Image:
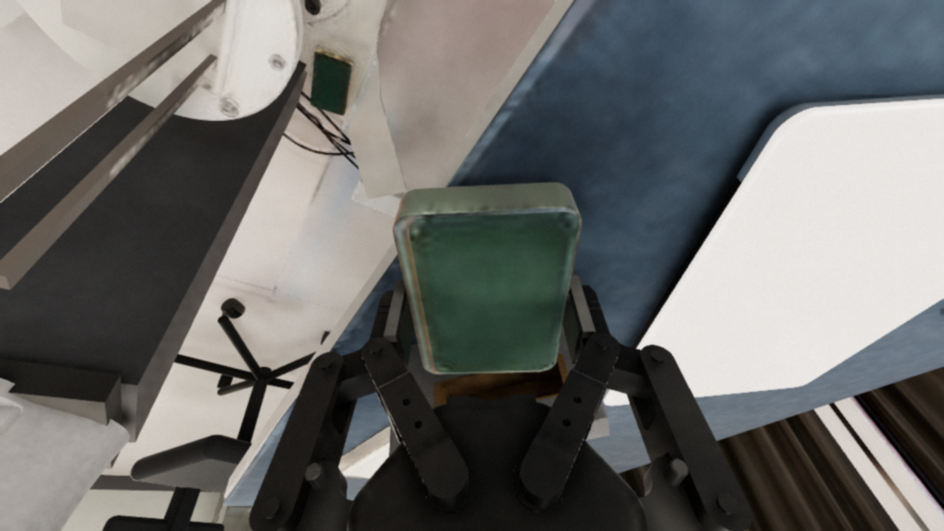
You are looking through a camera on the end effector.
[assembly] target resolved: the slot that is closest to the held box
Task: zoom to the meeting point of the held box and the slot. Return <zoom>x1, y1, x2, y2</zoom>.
<zoom>260, 190, 590, 520</zoom>
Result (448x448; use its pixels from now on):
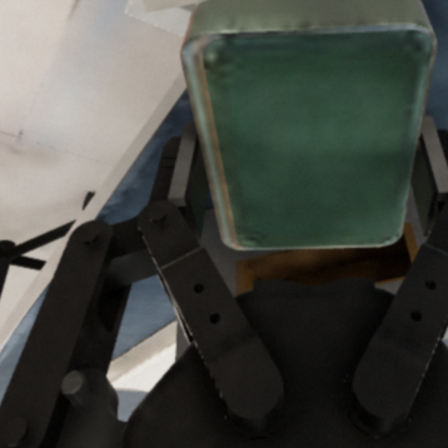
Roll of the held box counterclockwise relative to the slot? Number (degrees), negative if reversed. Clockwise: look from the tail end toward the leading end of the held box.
-4
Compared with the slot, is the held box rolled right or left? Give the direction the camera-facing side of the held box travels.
Left
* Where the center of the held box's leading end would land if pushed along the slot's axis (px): [321, 247]
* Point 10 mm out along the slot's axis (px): [318, 259]
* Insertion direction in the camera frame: [0.30, 0.61, 0.73]
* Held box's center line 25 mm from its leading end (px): [309, 193]
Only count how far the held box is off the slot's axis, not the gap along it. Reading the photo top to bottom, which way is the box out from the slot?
Toward the top
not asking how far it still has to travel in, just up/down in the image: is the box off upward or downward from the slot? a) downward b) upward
b
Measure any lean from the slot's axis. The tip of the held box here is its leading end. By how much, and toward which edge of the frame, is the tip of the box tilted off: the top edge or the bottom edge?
9° toward the bottom edge
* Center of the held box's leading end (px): [310, 229]
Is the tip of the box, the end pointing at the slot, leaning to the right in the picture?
No
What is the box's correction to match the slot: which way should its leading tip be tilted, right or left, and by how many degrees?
Right, 15 degrees
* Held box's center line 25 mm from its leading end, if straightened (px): [293, 202]
